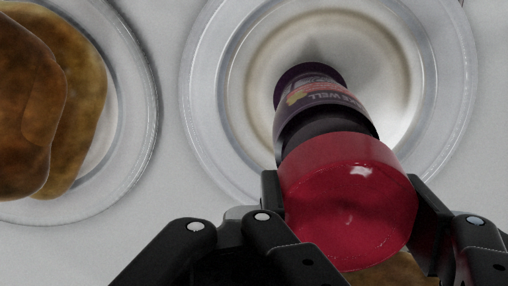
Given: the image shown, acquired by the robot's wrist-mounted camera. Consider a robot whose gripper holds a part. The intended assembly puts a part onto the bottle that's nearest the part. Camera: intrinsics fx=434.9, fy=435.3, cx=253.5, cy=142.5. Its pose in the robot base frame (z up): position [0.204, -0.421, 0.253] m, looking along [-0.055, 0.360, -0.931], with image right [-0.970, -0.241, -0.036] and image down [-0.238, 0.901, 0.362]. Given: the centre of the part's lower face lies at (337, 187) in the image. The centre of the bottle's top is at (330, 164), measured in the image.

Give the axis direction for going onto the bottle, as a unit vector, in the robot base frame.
[0.00, 0.00, -1.00]
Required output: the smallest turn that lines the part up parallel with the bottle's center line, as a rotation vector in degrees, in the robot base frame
[8, 5, 0]
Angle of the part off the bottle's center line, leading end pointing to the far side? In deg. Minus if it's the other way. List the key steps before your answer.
If it were straight, the part would be seen about 28° from end-on
It's seen about 37° from end-on
Its back end leans 37 - 28 = 9° to the far side, so its leading end points to the near side
So: -9
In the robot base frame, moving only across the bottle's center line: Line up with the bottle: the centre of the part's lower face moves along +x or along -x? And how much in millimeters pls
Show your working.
Move right ≈ 0.3 mm, along [-0.84, -0.55, 0.00]
Move to the far side ≈ -0.2 mm, along [-0.55, 0.84, 0.00]
x: 0.3 × -0.84 + -0.2 × -0.55 = -0.1 mm
So: -x, 0.1 mm
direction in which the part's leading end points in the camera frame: [-0.01, -0.50, 0.87]
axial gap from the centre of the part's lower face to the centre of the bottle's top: 20.9 mm
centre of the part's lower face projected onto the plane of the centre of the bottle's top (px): (330, 165)
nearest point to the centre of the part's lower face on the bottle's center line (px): (337, 187)
